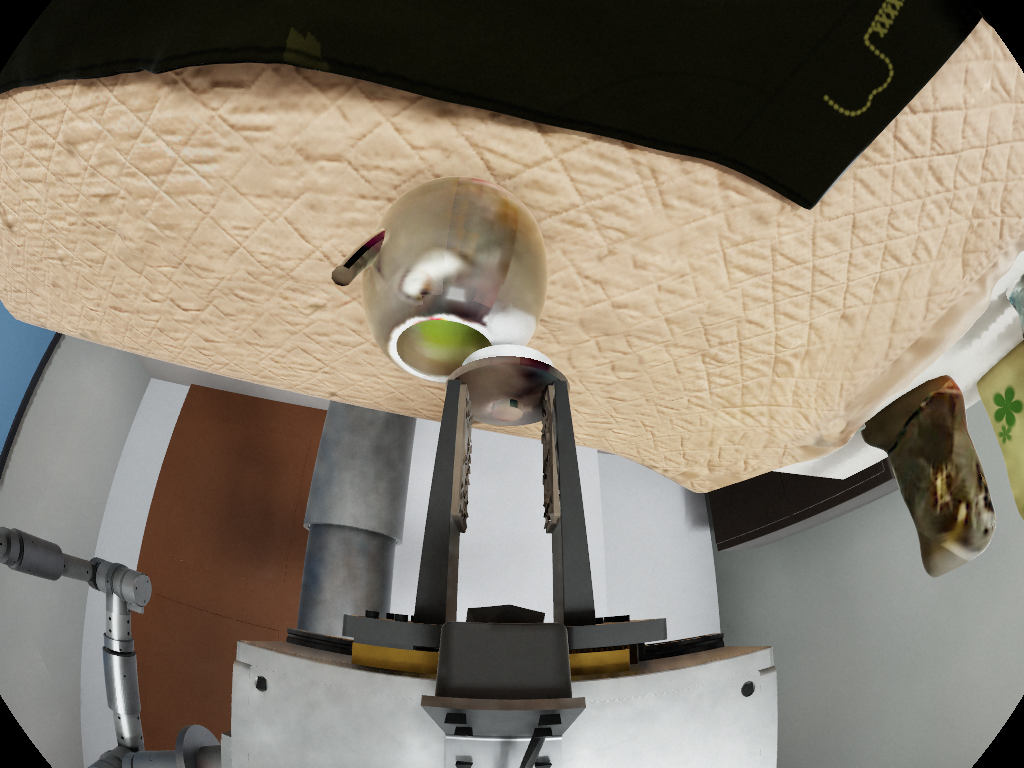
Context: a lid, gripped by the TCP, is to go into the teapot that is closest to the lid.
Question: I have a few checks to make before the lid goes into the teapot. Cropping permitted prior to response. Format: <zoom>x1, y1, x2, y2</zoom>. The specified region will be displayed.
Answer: <zoom>330, 160, 750, 580</zoom>
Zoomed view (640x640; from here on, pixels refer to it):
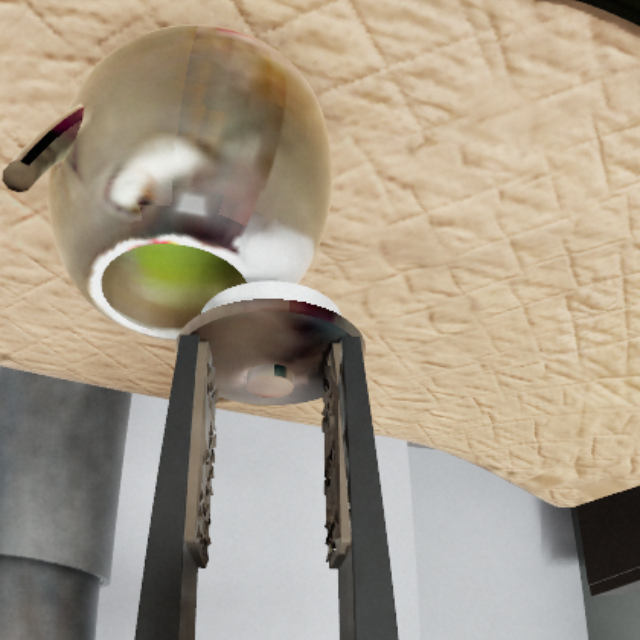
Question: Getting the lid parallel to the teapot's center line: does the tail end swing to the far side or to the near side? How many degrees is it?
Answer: 0 deg
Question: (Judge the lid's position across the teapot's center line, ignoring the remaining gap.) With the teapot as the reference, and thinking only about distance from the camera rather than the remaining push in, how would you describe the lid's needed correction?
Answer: Further from the camera
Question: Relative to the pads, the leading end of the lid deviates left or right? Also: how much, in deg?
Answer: 0 deg
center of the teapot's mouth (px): [174, 293]
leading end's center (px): [271, 324]
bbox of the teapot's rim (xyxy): [101, 243, 249, 334]
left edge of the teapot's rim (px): [100, 288]
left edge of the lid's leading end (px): [199, 319]
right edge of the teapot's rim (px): [250, 298]
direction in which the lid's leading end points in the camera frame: [0.01, -0.85, 0.53]
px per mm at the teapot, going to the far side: 2.3
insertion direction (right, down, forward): [0.01, -0.84, 0.54]
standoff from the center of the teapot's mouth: 11.1 mm
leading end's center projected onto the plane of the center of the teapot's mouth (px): [271, 289]
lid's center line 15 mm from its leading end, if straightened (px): [270, 377]
